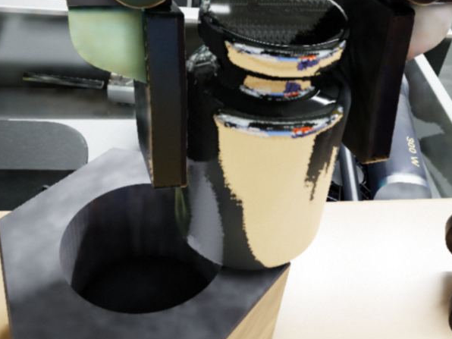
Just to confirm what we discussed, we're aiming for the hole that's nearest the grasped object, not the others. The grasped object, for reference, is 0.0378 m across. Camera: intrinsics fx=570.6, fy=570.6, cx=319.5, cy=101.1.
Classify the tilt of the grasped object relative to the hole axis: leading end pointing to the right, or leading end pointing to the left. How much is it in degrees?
1 deg right
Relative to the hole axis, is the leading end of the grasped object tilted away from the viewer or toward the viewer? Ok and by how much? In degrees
1 deg toward
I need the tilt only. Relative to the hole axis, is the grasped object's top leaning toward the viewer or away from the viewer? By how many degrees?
1 deg away
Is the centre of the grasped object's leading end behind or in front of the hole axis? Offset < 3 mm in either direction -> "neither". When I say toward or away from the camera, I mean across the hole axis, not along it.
Behind
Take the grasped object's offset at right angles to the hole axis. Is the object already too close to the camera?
No
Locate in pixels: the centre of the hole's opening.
(146, 241)
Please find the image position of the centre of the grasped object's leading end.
(248, 212)
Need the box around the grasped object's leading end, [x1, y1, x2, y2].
[174, 163, 319, 272]
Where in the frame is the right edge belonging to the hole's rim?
(227, 245)
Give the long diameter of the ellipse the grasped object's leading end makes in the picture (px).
145
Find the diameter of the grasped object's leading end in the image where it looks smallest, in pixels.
108
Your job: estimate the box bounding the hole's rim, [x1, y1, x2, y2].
[59, 183, 226, 313]
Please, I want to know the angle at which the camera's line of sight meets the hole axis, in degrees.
38
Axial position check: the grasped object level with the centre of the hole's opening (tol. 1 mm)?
Yes
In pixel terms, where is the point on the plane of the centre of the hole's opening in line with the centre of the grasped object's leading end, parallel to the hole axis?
(248, 214)
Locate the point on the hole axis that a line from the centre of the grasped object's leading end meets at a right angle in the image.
(146, 240)
